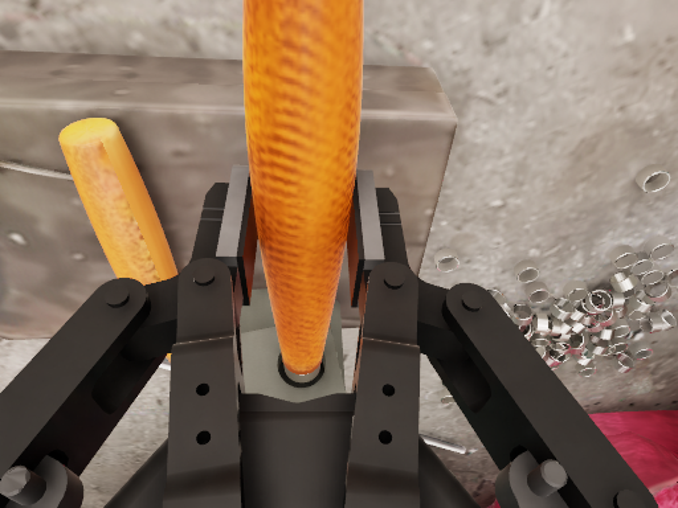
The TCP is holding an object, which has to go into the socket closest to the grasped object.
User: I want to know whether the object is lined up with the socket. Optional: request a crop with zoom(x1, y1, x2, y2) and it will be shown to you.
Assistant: zoom(230, 270, 400, 440)
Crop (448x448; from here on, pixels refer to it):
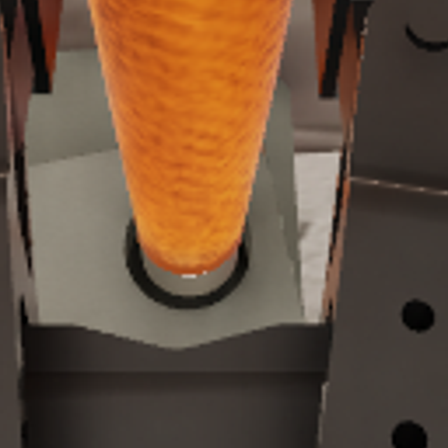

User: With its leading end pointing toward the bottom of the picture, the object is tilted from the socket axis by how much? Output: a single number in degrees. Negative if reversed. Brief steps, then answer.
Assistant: Leading end at (189, 255)
50 mm back along its center line: (191, 111)
If it were straight, that would be at (191, 172)
The difference has a component of 63.1 px toward the top of the picture
At about 6.31 px/mm, that's 63.1 / 6.31 = 10.0 mm
Its tail end leans asin(10.0 / 50) = 12° that way, so its leading end points toward the bottom of the picture
Answer: 12

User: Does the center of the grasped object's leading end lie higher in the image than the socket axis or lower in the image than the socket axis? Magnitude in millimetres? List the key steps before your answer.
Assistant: Leading end at (189, 255), socket at (188, 245)
Gap along the axis ≈ 3.1 mm
Pushed straight in, it lands at (189, 259)
Its miss has a component of 13.8 px toward the bottom of the picture
Scale that way ≈ 5.31 px/mm
Offset = 13.8 / 5.31 = 2.6 mm
Answer: 2.6 mm lower

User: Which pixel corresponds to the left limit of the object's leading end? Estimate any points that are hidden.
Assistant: (142, 254)

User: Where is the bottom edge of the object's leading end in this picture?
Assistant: (188, 299)

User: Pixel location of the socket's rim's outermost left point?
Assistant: (124, 244)

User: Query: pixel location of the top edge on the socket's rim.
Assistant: (190, 183)

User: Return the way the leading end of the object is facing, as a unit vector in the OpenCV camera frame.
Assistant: [-0.06, 0.63, 0.78]

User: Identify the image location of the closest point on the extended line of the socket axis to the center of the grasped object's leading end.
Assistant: (188, 241)

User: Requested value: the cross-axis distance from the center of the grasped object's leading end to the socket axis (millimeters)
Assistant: 2.6
